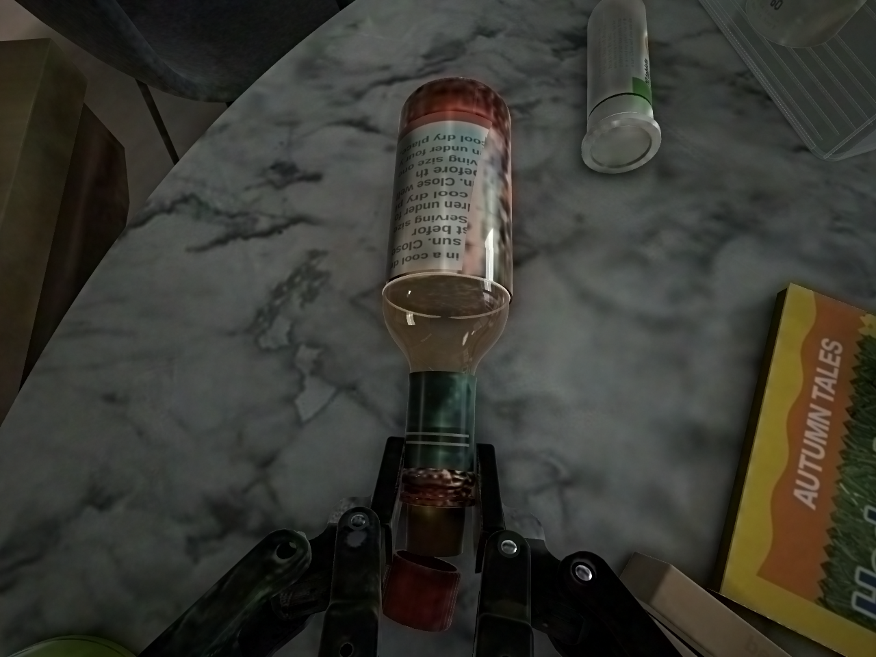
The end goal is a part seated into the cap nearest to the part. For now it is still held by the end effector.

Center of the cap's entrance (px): [426, 560]
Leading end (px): [434, 550]
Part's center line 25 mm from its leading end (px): [437, 472]
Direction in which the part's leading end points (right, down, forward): [-0.05, 0.96, -0.28]
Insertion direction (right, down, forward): [-0.25, 0.92, -0.31]
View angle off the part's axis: 79 degrees
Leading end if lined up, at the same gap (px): [428, 551]
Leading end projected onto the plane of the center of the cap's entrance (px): [431, 559]
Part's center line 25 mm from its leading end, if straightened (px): [452, 474]
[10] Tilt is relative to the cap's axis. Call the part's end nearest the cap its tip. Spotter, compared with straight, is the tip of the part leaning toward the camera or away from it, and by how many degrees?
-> Away from the camera, 3°
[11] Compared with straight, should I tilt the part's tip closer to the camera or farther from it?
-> Closer to the camera.
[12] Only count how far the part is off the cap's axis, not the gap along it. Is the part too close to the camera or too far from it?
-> Too far
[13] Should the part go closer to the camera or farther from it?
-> Closer
